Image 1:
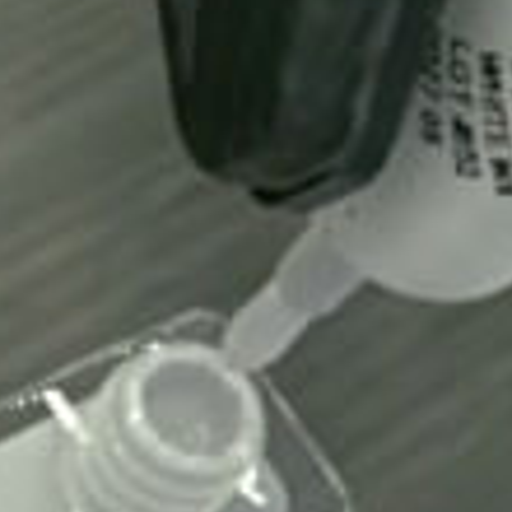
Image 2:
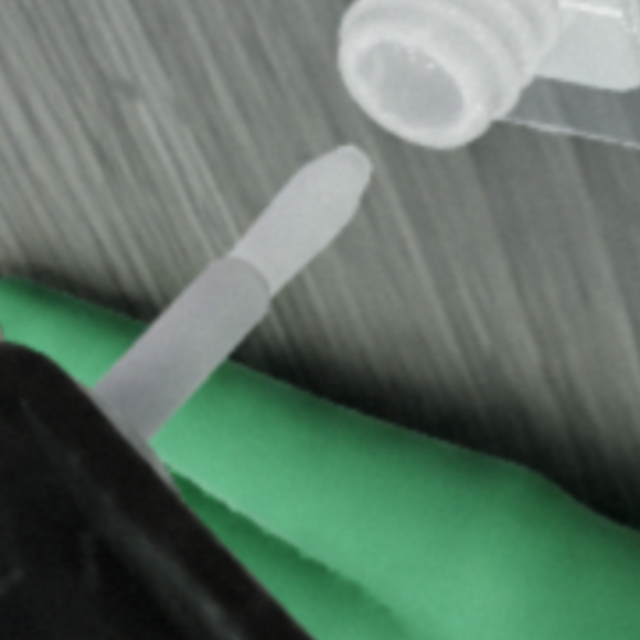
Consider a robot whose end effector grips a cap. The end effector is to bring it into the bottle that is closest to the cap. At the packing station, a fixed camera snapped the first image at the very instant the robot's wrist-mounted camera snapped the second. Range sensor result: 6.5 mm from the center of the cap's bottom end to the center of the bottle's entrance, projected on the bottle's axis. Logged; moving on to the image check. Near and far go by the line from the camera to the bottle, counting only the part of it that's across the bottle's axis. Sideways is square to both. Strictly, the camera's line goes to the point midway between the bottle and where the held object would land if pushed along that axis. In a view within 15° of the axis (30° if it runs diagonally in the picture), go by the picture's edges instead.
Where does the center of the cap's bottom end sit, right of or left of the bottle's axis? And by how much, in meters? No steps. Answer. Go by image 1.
right, 0.0001 m
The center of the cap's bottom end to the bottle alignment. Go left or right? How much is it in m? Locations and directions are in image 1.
left, 0.0001 m
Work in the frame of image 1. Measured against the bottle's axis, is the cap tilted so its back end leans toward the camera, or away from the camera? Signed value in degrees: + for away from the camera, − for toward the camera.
-4.6
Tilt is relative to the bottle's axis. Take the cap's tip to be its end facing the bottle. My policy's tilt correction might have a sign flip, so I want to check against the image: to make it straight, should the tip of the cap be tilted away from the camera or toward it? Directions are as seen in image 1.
The tip should be tilted toward the camera.
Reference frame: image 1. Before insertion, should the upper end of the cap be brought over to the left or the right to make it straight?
left
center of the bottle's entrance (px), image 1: [194, 406]
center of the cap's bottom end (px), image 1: [233, 360]
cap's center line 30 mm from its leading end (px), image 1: [446, 140]
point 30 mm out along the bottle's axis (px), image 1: [387, 161]
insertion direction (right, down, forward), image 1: [-0.29, 0.37, 0.88]
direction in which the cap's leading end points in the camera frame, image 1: [-0.29, 0.28, 0.91]
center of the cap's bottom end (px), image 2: [357, 160]
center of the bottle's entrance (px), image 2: [408, 88]
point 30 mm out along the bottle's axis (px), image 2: [151, 440]
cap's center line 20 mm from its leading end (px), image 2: [156, 375]
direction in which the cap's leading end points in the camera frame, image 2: [0.61, -0.58, 0.54]
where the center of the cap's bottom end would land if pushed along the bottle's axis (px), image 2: [408, 90]
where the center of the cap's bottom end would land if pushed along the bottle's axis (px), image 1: [197, 405]
